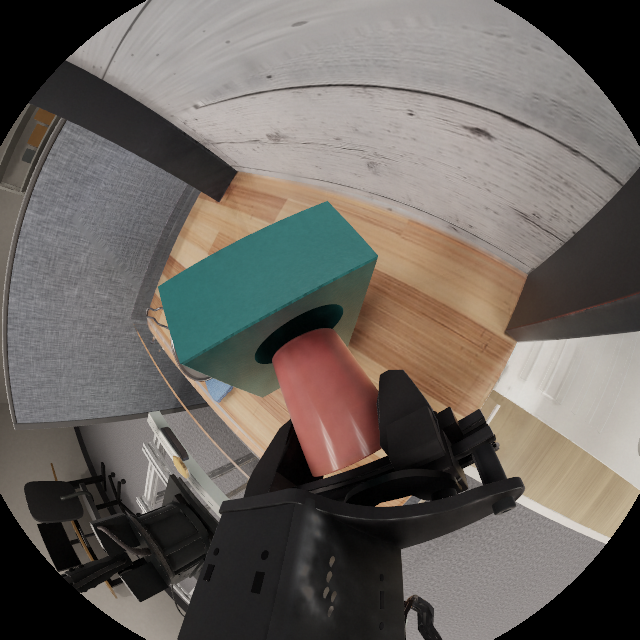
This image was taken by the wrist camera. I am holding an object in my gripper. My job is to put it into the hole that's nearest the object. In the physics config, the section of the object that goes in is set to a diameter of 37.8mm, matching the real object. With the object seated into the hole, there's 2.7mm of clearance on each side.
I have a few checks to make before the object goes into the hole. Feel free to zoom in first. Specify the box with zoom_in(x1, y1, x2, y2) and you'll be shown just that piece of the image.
zoom_in(160, 240, 430, 510)
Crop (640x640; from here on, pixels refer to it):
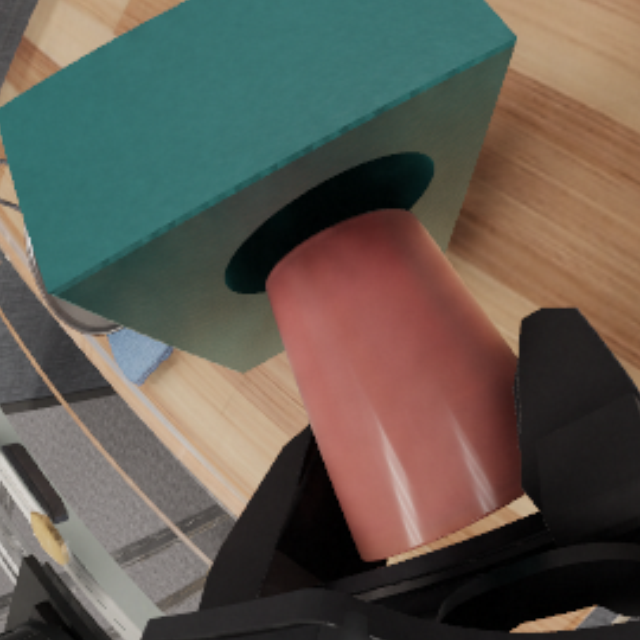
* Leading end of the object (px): (342,256)
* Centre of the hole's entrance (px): (333,229)
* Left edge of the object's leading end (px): (268,293)
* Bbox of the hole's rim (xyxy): [224, 152, 433, 293]
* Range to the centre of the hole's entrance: 10.7 cm
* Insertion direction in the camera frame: [-0.52, -0.79, 0.33]
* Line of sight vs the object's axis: 70°
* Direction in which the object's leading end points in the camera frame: [-0.44, -0.80, 0.41]
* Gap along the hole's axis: 2 mm
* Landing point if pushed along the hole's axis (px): (336,246)
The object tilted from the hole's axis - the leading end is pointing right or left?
Right
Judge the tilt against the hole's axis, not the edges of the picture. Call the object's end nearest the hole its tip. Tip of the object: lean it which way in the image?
Left
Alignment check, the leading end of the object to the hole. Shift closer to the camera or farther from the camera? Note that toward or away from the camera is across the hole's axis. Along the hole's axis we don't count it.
Closer
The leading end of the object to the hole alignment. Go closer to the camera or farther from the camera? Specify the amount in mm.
10 mm closer
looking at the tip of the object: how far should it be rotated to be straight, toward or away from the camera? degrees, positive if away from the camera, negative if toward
-5°
